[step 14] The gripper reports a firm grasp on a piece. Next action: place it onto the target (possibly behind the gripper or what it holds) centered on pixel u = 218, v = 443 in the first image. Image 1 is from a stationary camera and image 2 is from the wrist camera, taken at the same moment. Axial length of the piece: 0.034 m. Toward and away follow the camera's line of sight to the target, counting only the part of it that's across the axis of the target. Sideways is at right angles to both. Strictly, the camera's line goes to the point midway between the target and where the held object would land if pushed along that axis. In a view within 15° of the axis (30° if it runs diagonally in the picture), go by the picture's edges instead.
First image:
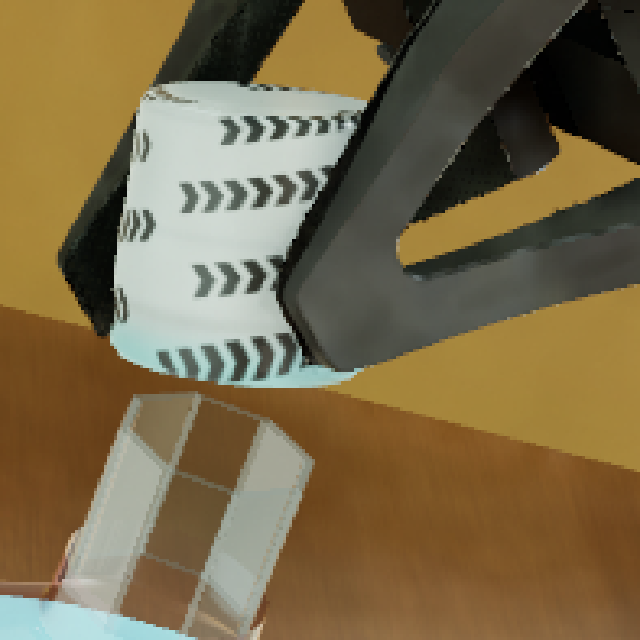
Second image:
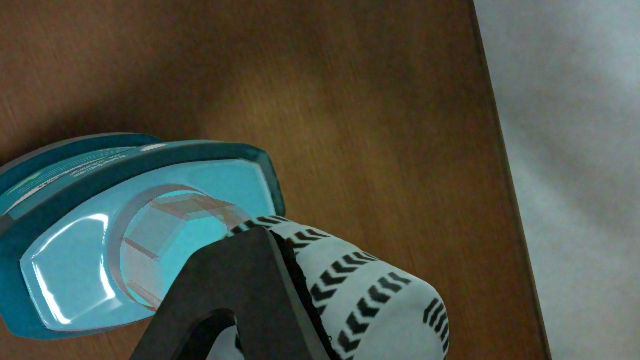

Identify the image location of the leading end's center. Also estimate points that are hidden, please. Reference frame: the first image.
(235, 359)
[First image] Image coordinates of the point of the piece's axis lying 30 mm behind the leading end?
(261, 129)
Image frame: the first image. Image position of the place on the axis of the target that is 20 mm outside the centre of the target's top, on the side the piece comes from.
(268, 310)
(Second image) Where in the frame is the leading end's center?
(250, 299)
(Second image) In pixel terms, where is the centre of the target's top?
(218, 271)
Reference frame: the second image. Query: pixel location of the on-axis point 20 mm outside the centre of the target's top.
(261, 294)
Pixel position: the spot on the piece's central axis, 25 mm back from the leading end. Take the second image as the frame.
(349, 355)
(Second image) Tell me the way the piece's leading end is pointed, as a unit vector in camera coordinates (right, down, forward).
[-0.69, -0.24, 0.68]
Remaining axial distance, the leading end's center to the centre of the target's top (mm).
10.5 mm
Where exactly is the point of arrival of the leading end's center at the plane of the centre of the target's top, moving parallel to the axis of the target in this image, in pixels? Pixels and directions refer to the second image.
(228, 287)
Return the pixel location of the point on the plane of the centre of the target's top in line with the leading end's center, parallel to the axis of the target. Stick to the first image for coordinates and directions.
(210, 428)
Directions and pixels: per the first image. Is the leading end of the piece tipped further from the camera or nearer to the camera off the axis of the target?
Nearer
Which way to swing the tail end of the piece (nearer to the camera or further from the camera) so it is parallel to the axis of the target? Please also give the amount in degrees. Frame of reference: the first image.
Nearer, 12°
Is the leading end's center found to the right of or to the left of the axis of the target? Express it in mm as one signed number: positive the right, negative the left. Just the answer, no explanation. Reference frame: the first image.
-1.7
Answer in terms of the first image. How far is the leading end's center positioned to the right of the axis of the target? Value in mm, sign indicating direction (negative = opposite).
-1.7
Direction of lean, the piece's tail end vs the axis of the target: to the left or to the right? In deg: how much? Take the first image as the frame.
Left, 14°
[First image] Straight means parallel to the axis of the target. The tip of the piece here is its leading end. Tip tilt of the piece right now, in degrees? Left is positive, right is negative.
-14°
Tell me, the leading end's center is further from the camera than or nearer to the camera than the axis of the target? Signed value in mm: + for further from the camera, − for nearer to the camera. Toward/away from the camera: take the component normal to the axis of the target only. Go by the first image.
3.5
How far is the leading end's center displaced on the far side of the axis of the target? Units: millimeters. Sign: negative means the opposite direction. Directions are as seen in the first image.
3.5
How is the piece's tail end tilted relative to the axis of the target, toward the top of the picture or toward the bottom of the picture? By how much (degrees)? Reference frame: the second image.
Down, 1°
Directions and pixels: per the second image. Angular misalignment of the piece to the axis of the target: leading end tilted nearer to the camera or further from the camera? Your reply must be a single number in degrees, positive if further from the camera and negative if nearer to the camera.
-18
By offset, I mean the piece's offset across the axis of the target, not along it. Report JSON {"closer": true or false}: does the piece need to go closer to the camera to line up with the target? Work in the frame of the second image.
{"closer": true}
